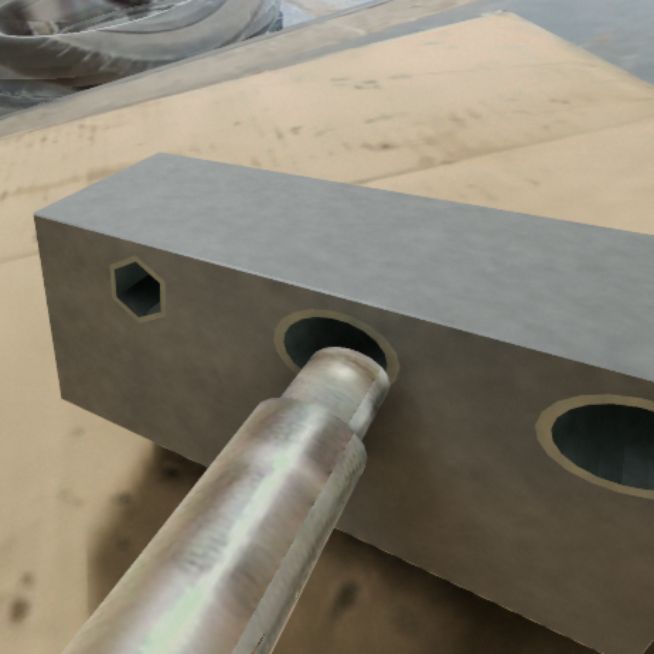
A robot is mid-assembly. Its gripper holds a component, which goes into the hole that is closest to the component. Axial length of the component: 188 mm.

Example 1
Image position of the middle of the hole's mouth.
[332, 352]

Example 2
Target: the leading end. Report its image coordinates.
[349, 373]

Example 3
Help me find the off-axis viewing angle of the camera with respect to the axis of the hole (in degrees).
38

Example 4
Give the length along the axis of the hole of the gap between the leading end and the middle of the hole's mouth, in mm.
5.0

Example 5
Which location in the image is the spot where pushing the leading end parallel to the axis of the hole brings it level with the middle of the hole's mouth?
[360, 356]

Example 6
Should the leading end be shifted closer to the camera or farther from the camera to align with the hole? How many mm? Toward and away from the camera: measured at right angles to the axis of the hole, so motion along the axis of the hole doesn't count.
2.4 mm farther

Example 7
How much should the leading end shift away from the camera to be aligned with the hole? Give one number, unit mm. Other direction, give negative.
+2.4

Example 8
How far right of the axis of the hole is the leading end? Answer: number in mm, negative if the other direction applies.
+3.8

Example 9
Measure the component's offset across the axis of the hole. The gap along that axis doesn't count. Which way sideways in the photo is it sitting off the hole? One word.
right

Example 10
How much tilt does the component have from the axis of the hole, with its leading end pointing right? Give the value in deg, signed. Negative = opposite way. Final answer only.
-1

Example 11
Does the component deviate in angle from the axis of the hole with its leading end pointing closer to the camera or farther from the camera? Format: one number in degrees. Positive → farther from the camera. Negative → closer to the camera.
0

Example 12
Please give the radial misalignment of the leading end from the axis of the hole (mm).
4.5
